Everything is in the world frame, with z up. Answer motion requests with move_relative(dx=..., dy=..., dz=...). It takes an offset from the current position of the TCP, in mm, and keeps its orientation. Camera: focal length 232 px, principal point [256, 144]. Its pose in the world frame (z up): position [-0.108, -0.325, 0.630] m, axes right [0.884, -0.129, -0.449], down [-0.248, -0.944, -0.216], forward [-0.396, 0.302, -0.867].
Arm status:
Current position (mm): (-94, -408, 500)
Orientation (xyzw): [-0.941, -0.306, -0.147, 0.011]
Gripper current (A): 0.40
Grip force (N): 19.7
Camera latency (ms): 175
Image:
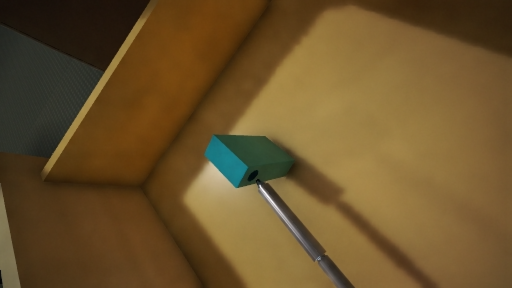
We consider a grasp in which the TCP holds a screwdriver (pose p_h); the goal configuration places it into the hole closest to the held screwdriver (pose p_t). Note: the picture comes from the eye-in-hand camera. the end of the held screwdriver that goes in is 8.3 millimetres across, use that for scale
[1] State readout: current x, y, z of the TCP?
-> (-94, -408, 500)

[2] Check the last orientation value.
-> [-0.941, -0.306, -0.147, 0.011]
